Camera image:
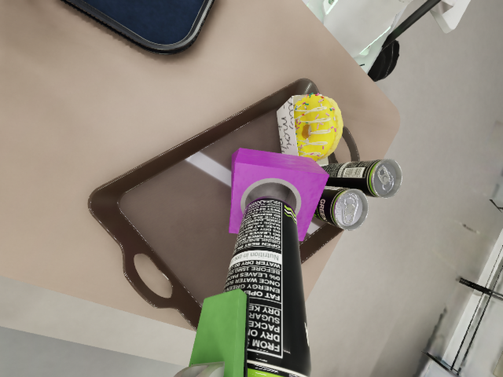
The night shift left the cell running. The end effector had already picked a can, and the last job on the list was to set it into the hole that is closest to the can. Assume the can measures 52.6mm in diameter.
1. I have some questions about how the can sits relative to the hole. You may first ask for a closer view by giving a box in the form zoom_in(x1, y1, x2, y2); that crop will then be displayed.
zoom_in(70, 77, 370, 377)
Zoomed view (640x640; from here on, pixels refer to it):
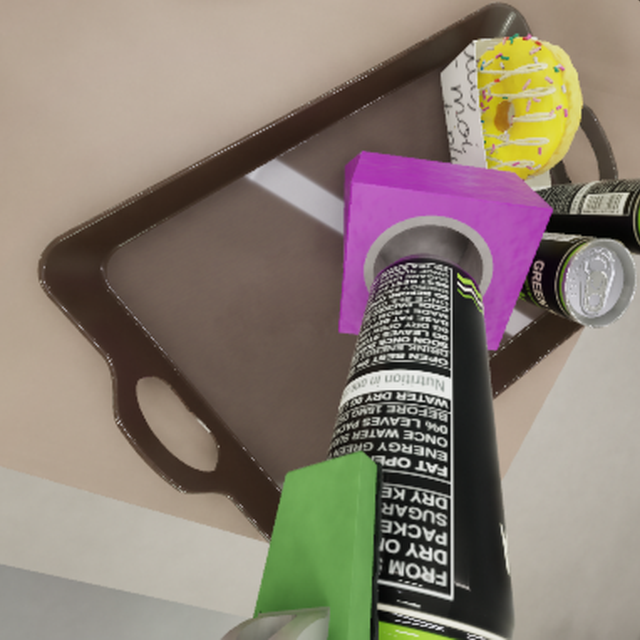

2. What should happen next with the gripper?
Tilt the can's rear end 8.8° right and 7.5° towards the camera, pivoting on its leading end. Move the can 1.7 mm right and 3.1 mm towards the camera. Then push it straight in.
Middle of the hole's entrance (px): (427, 274)
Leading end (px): (426, 286)
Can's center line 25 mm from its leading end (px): (422, 326)
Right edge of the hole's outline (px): (483, 266)
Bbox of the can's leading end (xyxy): [382, 252, 471, 315]
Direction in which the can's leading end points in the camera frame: [0.15, -0.60, 0.79]
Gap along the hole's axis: 5.8 mm
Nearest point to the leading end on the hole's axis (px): (428, 280)
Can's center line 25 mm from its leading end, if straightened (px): (430, 321)
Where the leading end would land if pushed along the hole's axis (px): (425, 279)
